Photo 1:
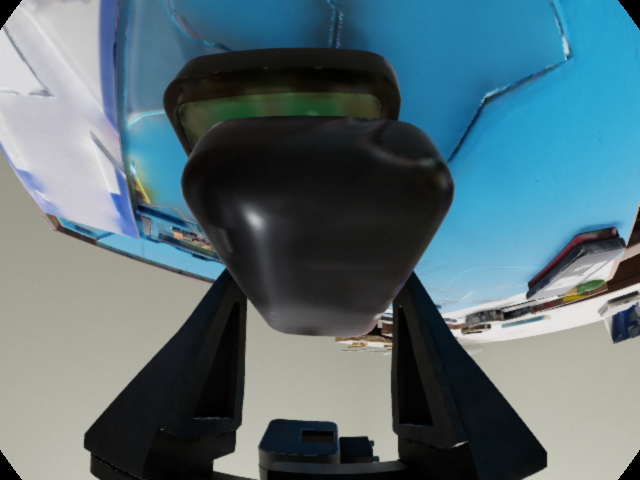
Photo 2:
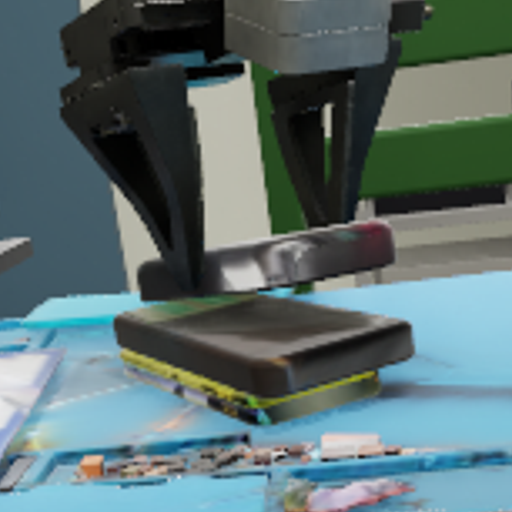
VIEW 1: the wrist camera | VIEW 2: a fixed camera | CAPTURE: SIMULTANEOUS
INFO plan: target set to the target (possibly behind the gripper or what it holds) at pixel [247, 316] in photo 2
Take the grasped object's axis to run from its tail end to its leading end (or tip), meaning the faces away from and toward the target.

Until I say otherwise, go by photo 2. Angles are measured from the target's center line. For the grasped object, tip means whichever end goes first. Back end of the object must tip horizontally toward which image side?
Right
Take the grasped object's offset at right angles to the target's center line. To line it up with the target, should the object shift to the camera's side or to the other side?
the camera's side
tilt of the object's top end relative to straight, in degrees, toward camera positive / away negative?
-8°
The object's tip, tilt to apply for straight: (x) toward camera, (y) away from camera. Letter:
y
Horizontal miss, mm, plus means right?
6.5 mm
